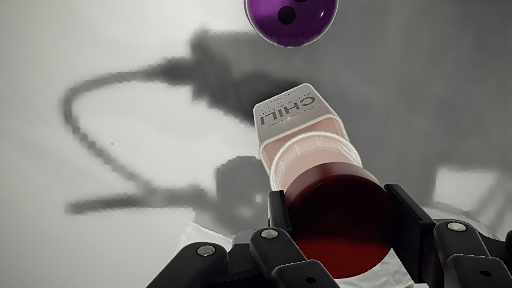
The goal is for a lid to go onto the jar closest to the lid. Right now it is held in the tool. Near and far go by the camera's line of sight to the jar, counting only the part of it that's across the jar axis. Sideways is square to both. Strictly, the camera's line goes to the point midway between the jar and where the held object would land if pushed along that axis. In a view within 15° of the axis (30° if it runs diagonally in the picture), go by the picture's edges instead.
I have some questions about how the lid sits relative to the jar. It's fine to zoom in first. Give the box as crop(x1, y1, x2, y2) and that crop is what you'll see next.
crop(230, 98, 420, 288)
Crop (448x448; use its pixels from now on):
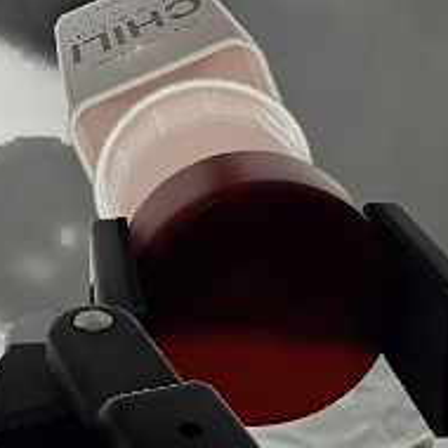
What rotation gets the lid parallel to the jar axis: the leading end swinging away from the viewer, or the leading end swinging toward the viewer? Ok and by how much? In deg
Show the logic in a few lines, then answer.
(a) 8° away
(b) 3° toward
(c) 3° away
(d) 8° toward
If it were straight, the lid would be seen about 31° from end-on
It's seen about 28° from end-on
Its rear end leans 31 - 28 = 3° toward the viewer, so its leading end points away from the viewer
Final answer: b
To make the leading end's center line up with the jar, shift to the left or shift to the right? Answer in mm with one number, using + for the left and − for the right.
0.2
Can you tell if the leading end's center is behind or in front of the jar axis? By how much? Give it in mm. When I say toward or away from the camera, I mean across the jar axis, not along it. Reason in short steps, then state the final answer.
Leading end at [244, 271], jar at [216, 212]
Gap along the axis ≈ 8.9 mm
Pushed straight on, it lands at [233, 247]
Its miss has a component of 38.5 px away from the viewer
Scale that way ≈ 4.98 px/mm
Offset = 38.5 / 4.98 = 7.7 mm
Final answer: Behind, 7.7 mm
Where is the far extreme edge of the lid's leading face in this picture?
[290, 373]
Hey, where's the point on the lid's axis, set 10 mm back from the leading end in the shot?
[256, 298]
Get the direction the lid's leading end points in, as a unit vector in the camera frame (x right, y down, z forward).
[-0.02, -0.27, 0.96]
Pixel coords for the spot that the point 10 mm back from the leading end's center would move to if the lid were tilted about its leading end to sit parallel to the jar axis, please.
[257, 300]
